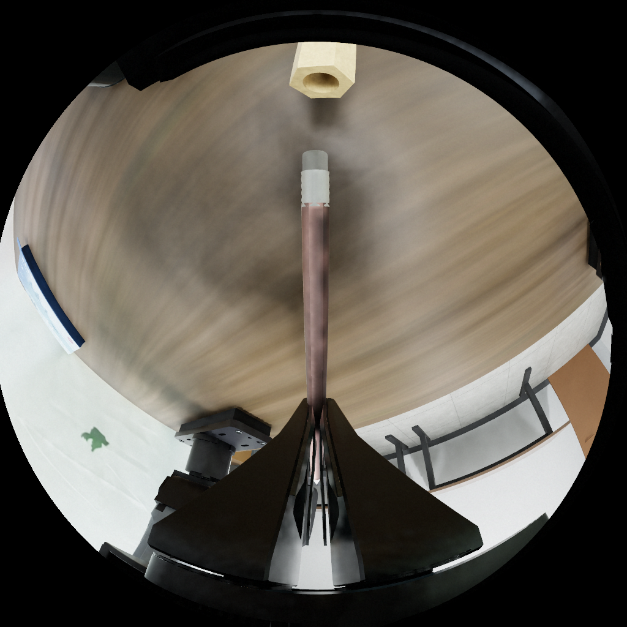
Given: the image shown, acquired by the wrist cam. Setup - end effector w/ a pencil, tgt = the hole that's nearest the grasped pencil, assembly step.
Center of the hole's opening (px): [320, 83]
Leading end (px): [314, 152]
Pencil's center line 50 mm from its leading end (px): [316, 318]
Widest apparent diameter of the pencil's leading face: 25 px
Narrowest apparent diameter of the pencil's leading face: 7 px
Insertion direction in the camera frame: [0.09, -0.94, -0.32]
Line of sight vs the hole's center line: 49°
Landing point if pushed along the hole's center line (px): [322, 83]
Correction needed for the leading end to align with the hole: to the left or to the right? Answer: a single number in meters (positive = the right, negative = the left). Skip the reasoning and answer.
-0.0006
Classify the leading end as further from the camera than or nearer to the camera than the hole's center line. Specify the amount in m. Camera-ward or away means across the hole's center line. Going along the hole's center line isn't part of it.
Nearer, 0.0001 m
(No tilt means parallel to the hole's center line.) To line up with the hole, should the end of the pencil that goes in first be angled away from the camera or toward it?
away
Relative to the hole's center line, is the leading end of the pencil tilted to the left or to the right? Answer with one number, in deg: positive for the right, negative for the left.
-6
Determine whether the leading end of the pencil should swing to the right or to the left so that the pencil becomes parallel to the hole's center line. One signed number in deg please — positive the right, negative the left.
6
